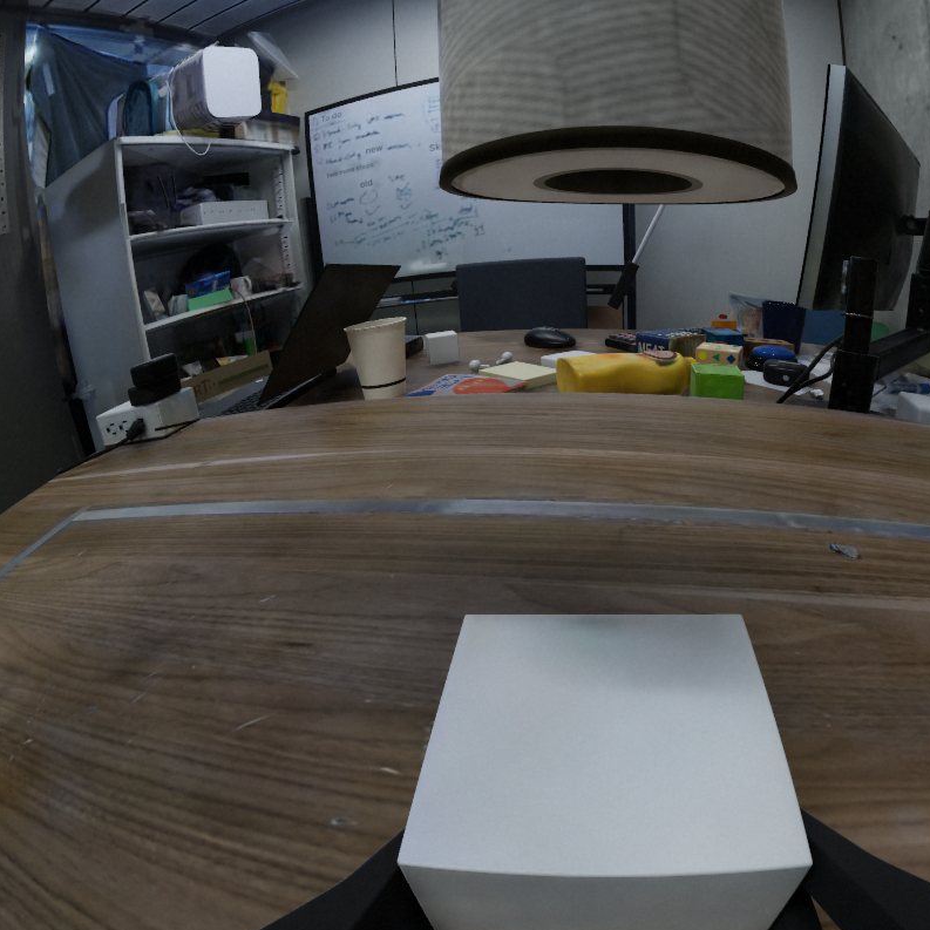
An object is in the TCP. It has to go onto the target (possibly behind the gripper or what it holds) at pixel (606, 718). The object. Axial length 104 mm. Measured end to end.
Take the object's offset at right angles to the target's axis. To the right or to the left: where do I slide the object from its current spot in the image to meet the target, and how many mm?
To the left, 1 mm
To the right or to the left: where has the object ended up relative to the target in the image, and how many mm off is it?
To the right, 1 mm
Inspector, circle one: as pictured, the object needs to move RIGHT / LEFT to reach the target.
Left
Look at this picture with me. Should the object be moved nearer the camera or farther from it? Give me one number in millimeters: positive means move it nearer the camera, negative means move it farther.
+11 mm
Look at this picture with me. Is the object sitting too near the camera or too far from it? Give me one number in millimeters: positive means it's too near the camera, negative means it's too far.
-11 mm
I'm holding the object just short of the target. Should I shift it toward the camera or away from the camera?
I should shift it toward the camera.
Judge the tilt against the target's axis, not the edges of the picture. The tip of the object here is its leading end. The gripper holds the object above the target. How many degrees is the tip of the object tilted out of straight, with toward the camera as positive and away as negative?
+3°
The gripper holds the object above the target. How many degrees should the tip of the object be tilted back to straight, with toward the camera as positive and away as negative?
-3°
